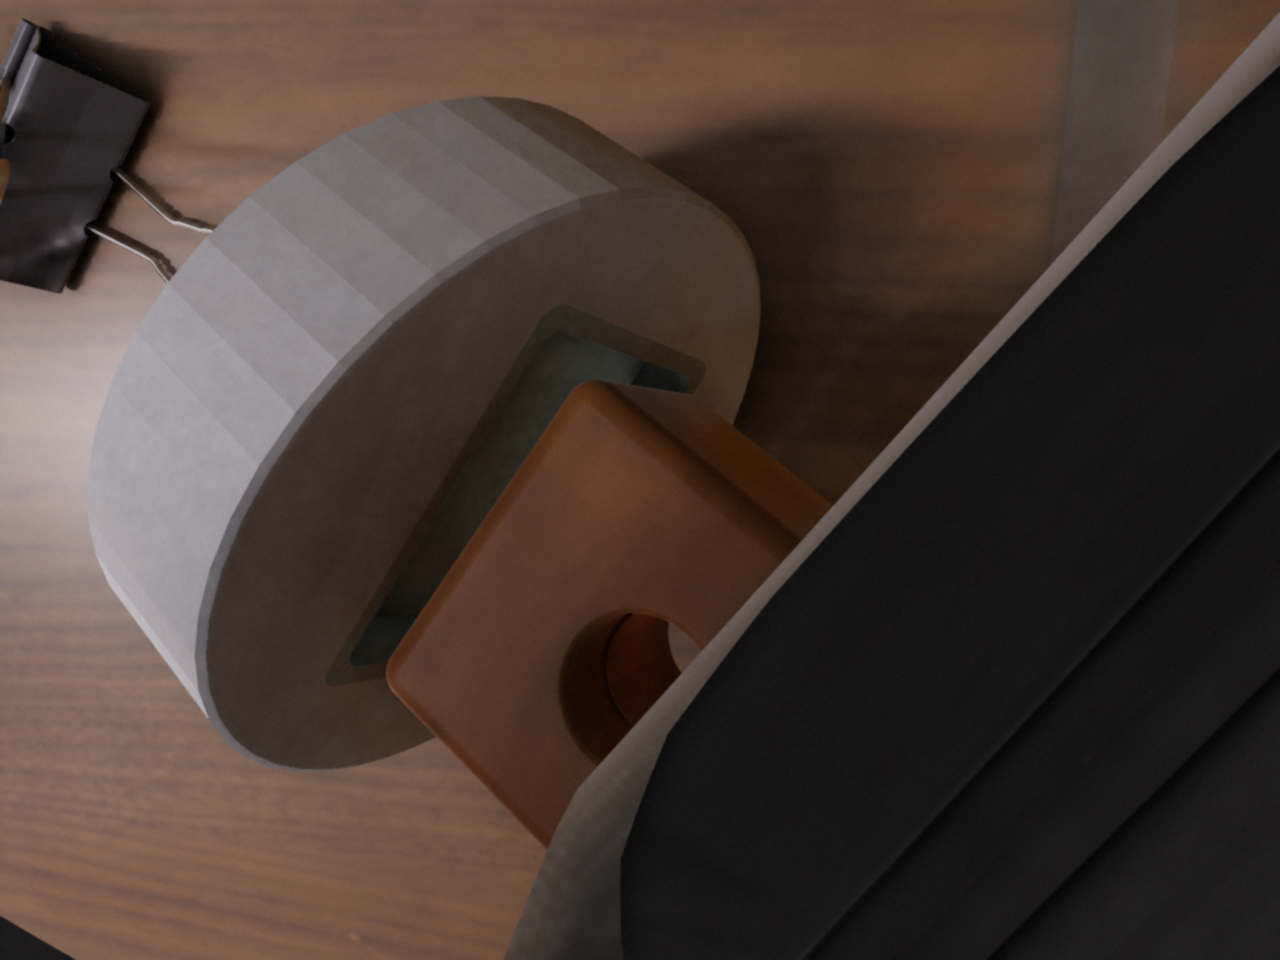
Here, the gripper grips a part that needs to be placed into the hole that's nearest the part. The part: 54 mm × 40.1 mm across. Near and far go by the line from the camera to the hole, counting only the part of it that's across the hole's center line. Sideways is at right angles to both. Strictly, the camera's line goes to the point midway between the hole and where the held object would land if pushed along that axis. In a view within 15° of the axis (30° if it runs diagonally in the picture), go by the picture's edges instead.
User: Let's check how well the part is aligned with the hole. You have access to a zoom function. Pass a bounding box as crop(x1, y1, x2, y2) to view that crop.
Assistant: crop(70, 10, 830, 770)
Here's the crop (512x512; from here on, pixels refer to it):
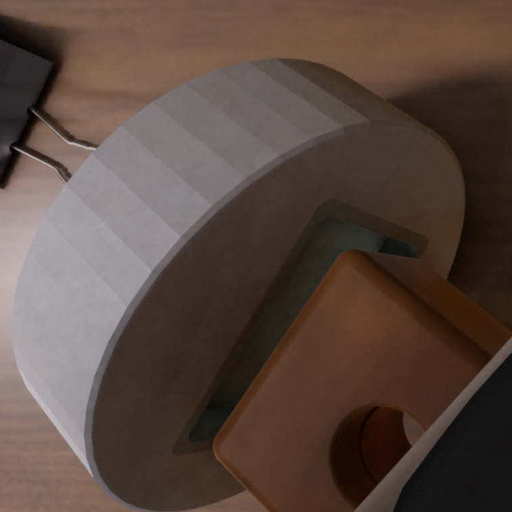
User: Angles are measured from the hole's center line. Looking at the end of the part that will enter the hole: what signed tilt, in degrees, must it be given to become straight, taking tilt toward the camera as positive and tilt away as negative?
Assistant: -8.8°
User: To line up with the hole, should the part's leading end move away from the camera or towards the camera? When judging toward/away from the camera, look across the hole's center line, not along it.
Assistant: away
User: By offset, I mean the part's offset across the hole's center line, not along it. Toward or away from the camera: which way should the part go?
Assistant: Away from the camera
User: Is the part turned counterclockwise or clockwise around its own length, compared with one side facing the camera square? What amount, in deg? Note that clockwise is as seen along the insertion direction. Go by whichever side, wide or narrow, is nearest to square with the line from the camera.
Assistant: counterclockwise, 21.3°
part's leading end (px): (316, 343)
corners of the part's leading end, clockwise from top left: (342, 243), (411, 255), (297, 413), (204, 446)
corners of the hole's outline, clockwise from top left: (323, 213), (420, 248), (304, 425), (183, 443)
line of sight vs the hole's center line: 61.8°
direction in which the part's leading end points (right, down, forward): [-0.73, -0.62, 0.27]
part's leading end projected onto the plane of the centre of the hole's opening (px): (303, 332)
